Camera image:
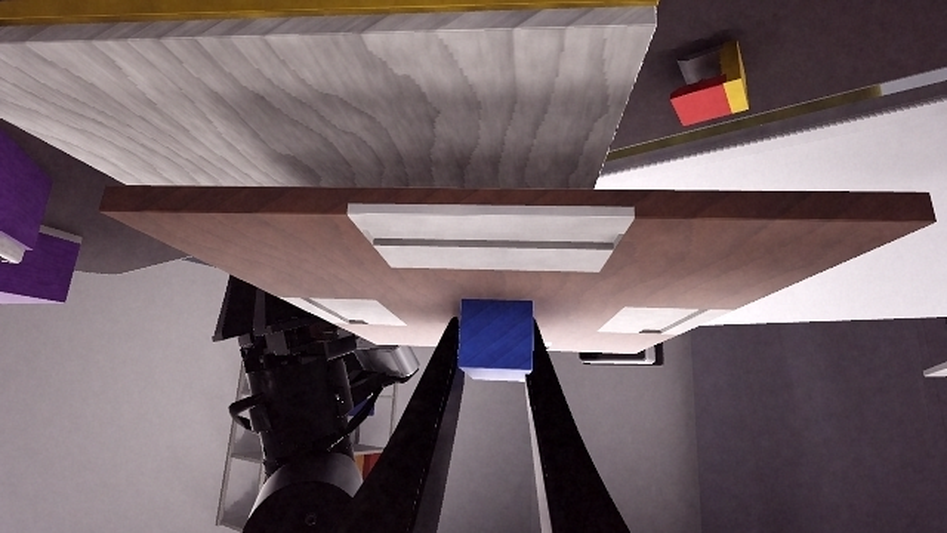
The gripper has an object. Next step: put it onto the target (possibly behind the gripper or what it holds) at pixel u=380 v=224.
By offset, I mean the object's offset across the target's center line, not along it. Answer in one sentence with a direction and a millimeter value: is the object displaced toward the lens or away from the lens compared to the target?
It is displaced 2.5 mm away from the lens.

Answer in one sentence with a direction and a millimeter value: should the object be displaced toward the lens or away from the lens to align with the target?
It should be displaced 2.5 mm toward the lens.

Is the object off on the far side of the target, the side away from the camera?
Yes

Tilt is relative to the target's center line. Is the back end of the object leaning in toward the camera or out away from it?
toward

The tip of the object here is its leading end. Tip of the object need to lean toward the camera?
Yes

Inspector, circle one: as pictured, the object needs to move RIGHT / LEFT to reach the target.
Left

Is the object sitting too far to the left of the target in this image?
No

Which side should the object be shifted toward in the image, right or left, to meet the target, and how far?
Left, 33.0 mm
